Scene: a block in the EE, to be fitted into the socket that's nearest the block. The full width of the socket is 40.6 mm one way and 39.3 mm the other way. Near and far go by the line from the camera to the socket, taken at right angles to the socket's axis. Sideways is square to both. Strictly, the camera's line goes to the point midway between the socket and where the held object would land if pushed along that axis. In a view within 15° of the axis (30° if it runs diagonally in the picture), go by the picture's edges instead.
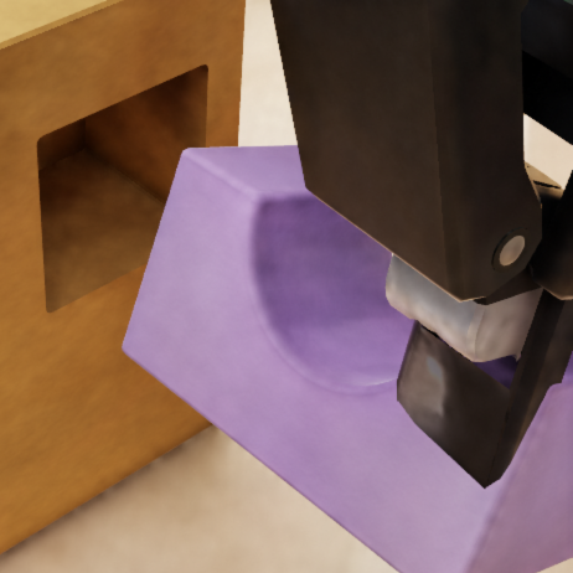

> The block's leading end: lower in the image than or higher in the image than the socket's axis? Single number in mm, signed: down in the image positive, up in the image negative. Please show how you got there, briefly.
Leading end at (224, 244), socket at (126, 190)
Gap along the axis ≈ 25.7 mm
Pushed straight in, it lands at (132, 177)
Its miss has a component of 14.5 px up in the image
Scale that way ≈ 5.34 px/mm
Offset = 14.5 / 5.34 = 2.7 mm
=> -2.7
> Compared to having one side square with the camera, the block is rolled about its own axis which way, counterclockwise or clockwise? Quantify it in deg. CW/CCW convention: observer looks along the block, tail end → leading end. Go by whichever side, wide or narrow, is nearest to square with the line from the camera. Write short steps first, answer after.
Across its leading end, its midline runs from (192, 338) to (257, 143)
Square to the camera, that would run from (162, 334) to (286, 152)
So it's rolled about 26° counterclockwise
=> 26 degrees counterclockwise
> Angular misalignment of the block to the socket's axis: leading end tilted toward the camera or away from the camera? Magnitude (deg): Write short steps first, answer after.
If it were straight, the block would be seen about 55° from end-on
It's seen about 54° from end-on
Its tail end leans 55 - 54 = 1° toward the camera, so its leading end points away from the camera
=> 1 degree away
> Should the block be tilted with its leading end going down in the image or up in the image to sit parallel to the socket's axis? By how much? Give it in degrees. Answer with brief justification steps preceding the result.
Leading end at (224, 244)
50 mm back along its center line: (437, 390)
If it were straight, that would be at (435, 398)
The difference has a component of 8.5 px up in the image
At about 6.39 px/mm, that's 8.5 / 6.39 = 1.3 mm
Its tail end leans asin(1.3 / 50) = 1° that way, so its leading end points down in the image
=> 1 degree up
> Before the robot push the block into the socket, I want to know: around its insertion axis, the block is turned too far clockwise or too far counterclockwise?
Too far clockwise
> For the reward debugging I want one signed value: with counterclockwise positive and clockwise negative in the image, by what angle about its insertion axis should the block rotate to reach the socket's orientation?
22°
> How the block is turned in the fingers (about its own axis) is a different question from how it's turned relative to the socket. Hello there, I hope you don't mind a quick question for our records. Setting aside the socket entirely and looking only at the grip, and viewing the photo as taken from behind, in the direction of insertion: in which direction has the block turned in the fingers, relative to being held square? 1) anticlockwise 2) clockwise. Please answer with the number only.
2
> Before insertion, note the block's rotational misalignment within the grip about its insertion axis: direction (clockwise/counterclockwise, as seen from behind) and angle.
Clockwise, 11°
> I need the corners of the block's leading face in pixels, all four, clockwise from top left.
(180, 145), (326, 141), (261, 327), (116, 351)
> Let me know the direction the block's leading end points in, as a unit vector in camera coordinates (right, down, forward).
[-0.65, -0.48, 0.59]
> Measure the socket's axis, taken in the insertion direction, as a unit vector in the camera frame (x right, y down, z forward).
[-0.65, -0.51, 0.57]
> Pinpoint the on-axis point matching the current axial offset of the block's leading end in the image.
(217, 258)
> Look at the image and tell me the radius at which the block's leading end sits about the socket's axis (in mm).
2.9
